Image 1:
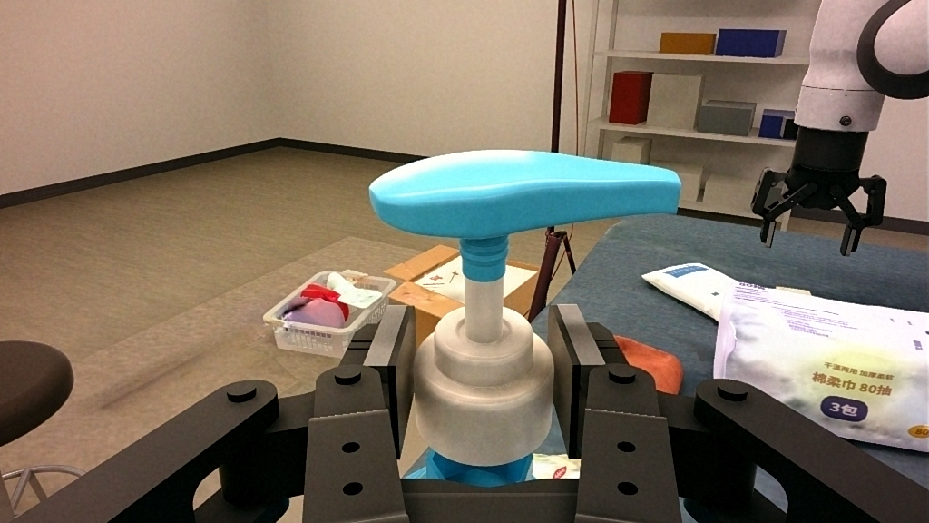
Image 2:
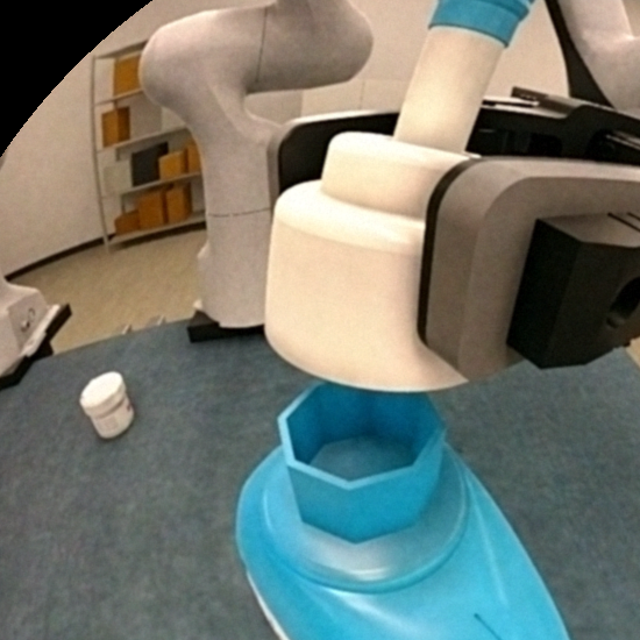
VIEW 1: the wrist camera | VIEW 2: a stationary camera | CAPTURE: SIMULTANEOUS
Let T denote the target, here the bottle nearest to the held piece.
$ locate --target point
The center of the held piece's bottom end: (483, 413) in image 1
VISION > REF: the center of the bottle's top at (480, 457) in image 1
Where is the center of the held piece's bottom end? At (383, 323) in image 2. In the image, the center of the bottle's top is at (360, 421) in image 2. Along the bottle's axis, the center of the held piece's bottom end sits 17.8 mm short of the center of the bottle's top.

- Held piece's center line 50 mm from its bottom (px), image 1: (483, 244)
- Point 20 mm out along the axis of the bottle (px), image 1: (482, 396)
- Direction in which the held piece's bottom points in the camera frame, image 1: [0.01, 0.87, 0.48]
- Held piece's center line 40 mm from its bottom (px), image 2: (460, 57)
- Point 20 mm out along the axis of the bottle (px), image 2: (359, 318)
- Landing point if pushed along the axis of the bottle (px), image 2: (379, 410)
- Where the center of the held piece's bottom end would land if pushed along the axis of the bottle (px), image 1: (481, 467)

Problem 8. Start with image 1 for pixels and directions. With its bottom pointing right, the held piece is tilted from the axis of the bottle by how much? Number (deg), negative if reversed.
1

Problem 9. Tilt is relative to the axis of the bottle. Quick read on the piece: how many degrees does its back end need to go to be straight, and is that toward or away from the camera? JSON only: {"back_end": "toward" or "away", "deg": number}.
{"back_end": "away", "deg": 7}

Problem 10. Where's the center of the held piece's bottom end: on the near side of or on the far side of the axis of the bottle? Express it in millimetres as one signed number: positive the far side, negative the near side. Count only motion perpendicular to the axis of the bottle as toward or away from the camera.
-4.3
